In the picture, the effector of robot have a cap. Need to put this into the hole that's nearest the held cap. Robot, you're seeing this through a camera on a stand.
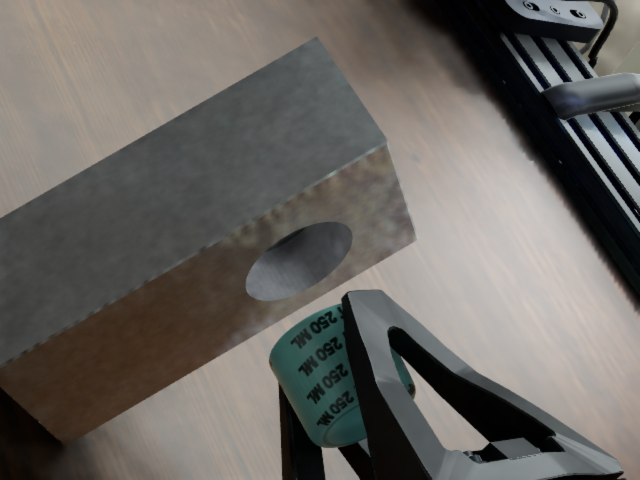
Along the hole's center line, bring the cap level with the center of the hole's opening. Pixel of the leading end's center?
(284, 273)

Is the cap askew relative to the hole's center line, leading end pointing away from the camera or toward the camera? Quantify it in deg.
toward, 1 degree

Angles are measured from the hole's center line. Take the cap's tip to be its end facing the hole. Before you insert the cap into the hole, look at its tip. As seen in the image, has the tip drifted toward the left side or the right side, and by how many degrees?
The right side, 3 degrees

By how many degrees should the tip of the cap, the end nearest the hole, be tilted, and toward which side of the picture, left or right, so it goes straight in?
3° to the left

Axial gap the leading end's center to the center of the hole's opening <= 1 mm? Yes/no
no

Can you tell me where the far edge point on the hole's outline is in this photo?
(313, 285)

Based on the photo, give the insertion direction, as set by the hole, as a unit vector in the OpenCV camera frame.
[-0.47, -0.75, 0.47]

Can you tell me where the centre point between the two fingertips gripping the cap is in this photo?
(333, 339)

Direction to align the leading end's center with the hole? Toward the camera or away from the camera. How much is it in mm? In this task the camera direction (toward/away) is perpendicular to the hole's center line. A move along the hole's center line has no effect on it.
toward, 1.2 mm

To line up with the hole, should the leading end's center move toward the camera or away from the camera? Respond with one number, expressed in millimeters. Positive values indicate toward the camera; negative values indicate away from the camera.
1.2

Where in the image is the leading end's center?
(321, 333)

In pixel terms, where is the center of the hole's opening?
(299, 262)

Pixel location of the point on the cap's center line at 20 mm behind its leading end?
(353, 393)

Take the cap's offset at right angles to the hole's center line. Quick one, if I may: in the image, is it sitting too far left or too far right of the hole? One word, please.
left

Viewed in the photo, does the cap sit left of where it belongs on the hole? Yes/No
Yes

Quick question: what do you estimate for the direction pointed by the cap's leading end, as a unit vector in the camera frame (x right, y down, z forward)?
[-0.43, -0.78, 0.45]

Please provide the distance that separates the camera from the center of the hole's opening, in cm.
42.8 cm
